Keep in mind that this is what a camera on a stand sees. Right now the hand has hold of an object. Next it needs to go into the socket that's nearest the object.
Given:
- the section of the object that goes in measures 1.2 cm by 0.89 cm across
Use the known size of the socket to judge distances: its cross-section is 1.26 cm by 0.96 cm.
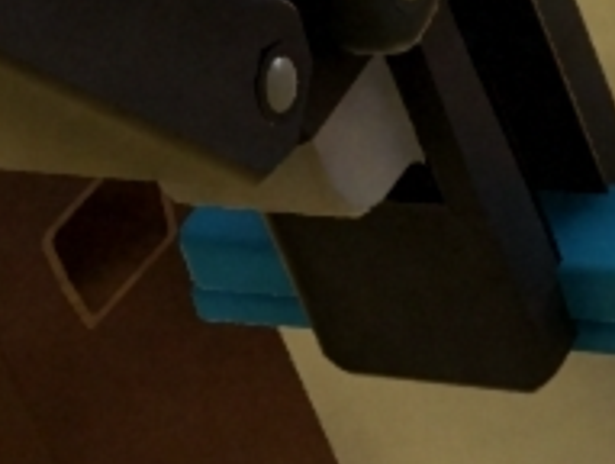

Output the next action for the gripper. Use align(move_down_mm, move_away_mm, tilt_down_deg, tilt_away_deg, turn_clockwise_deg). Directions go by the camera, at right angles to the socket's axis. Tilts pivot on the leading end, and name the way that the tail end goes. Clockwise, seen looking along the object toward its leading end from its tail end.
align(1.3, -3.3, 8, -7, -6)

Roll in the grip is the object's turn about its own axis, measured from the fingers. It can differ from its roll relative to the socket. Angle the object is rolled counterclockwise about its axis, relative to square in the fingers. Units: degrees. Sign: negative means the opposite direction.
-5

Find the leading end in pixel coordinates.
(213, 240)

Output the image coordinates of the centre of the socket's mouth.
(114, 231)

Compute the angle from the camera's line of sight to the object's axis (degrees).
57

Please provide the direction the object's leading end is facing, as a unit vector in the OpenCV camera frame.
[-0.80, -0.06, 0.60]

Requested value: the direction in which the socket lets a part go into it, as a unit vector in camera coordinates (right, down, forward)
[-0.70, -0.18, 0.69]

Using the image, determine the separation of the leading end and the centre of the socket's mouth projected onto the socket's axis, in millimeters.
8.0

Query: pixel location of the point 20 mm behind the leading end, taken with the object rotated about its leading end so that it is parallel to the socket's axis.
(396, 286)

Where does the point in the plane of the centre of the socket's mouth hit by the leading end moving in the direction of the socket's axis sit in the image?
(143, 223)
